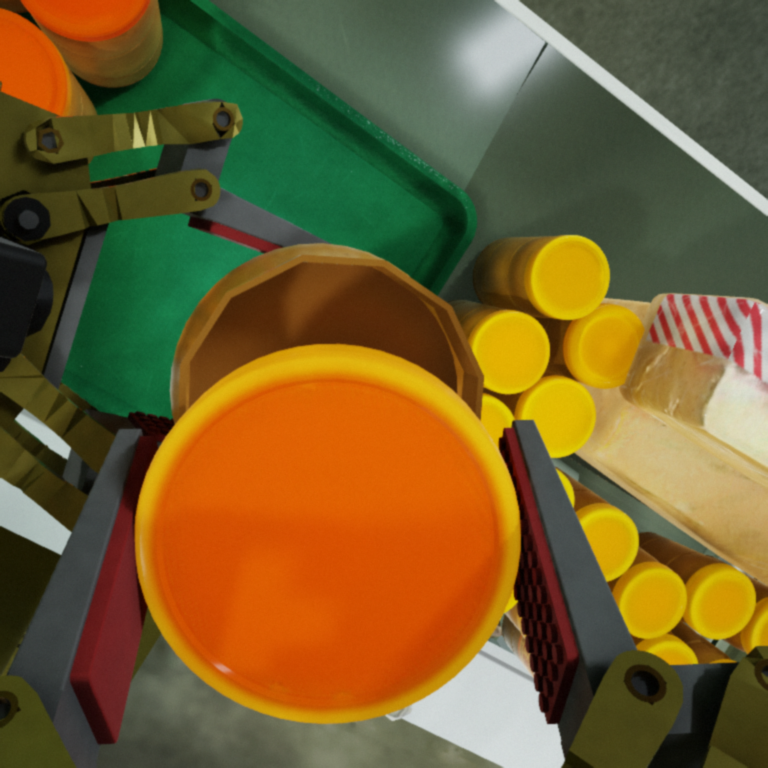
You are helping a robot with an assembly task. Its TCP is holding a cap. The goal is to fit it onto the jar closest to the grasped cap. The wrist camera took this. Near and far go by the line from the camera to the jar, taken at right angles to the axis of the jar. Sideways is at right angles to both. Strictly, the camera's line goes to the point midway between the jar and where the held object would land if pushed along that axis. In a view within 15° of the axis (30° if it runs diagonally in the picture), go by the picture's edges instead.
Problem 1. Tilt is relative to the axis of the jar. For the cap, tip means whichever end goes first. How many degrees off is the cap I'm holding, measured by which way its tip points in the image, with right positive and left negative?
8°

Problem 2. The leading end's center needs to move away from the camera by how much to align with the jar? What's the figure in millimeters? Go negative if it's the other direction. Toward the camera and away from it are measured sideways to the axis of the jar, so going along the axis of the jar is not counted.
-18.8

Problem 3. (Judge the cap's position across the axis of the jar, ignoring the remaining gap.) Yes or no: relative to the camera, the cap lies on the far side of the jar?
Yes

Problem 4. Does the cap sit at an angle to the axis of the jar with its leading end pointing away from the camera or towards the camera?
away

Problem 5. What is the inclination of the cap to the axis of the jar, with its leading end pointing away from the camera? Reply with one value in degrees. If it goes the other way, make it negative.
5

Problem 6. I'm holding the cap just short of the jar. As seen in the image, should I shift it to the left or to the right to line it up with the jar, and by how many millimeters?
To the right, 11.8 mm

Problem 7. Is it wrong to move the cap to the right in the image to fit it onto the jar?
No

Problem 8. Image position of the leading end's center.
(331, 522)

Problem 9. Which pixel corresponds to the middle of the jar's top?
(336, 410)

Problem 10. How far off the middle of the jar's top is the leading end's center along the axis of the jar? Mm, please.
Hard to tell when looking along the axis: about 0 to 12 mm. A look from the side would help.

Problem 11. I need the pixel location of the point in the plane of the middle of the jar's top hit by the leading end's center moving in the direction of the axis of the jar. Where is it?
(326, 509)

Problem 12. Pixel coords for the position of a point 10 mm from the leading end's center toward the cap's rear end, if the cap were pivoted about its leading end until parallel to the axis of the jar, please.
(338, 539)
